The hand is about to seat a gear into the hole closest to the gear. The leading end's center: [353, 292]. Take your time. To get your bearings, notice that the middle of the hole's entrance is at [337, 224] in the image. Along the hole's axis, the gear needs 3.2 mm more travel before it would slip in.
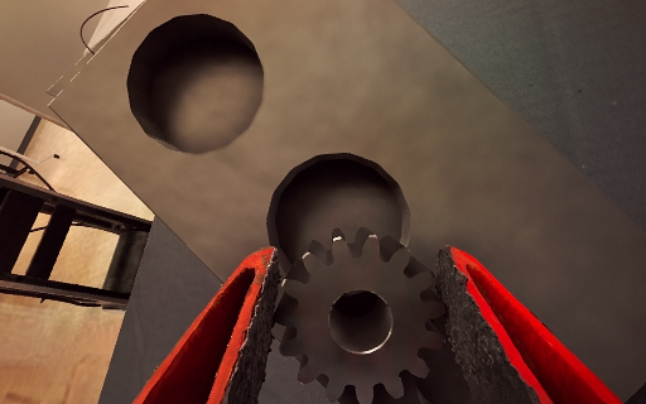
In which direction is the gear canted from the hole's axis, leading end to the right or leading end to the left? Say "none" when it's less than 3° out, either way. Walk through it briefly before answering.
Leading end at [353, 292]
20 mm back along its center line: [358, 314]
If it were straight, that would be at [356, 312]
The difference has a component of 2.6 px to the right
At about 3.89 px/mm, that's 2.6 / 3.89 = 0.7 mm
Its tail end leans asin(0.7 / 20) = 2° that way, so its leading end points to the left
So: none

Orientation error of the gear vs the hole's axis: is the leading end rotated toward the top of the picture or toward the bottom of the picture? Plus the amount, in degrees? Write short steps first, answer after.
Leading end at [353, 292]
20 mm back along its center line: [358, 314]
If it were straight, that would be at [356, 312]
The difference has a component of 1.6 px toward the bottom of the picture
At about 3.89 px/mm, that's 1.6 / 3.89 = 0.4 mm
Its tail end leans asin(0.4 / 20) = 1° that way, so its leading end points toward the top of the picture
So: 1° up

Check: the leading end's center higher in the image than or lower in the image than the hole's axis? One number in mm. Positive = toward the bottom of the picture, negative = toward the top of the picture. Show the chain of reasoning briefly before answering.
Leading end at [353, 292], hole at [337, 224]
Gap along the axis ≈ 3.2 mm
Pushed straight in, it lands at [353, 290]
Its miss has a component of 65.8 px toward the bottom of the picture
Scale that way ≈ 3.08 px/mm
Offset = 65.8 / 3.08 = 21.4 mm
So: 21.4

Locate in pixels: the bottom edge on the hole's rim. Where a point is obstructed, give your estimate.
[337, 297]

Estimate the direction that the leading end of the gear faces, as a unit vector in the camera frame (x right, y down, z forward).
[0.02, -0.01, 1.00]

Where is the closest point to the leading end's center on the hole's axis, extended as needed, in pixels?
[337, 225]
